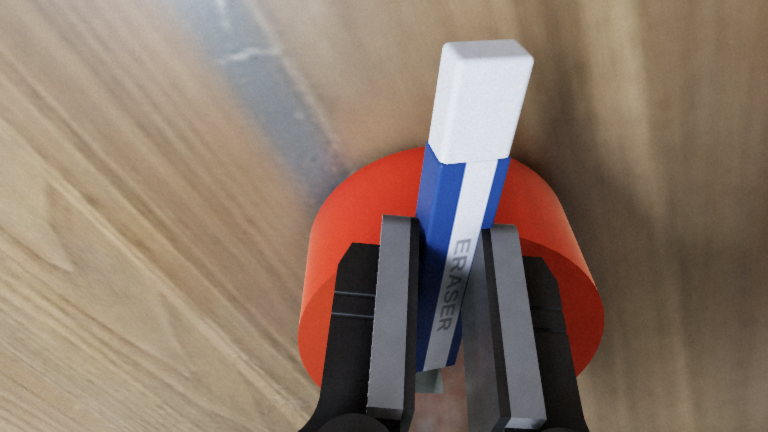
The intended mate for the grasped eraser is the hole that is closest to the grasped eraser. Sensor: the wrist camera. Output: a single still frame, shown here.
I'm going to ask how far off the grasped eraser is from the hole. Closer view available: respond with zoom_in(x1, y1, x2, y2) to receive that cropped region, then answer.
zoom_in(290, 182, 540, 432)
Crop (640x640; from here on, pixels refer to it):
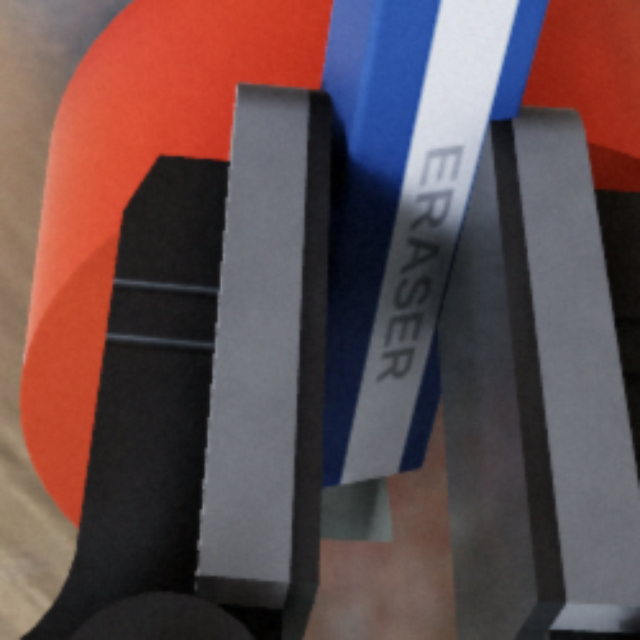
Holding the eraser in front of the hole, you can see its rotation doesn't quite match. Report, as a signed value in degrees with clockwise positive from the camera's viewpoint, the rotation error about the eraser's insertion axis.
-14.9 degrees
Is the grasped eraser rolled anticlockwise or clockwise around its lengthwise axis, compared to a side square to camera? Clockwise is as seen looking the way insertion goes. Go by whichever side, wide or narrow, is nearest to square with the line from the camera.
anticlockwise
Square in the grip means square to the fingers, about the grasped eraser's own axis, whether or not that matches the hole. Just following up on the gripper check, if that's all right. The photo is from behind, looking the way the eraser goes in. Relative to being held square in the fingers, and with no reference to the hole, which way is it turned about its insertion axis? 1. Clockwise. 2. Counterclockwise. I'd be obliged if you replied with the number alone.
2
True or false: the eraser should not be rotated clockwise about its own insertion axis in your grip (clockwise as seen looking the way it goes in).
False
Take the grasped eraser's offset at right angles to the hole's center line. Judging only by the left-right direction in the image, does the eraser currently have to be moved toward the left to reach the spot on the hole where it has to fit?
Yes
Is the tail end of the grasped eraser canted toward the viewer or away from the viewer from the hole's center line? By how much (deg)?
toward, 2.2°
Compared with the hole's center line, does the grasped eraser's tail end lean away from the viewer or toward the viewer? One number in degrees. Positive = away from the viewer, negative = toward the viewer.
-2.2
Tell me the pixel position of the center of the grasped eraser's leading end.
(345, 449)
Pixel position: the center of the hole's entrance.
(318, 500)
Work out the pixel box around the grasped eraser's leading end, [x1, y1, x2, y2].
[267, 404, 424, 497]
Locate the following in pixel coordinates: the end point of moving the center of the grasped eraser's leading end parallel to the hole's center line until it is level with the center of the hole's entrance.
(334, 501)
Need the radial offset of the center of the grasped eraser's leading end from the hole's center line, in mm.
2 mm
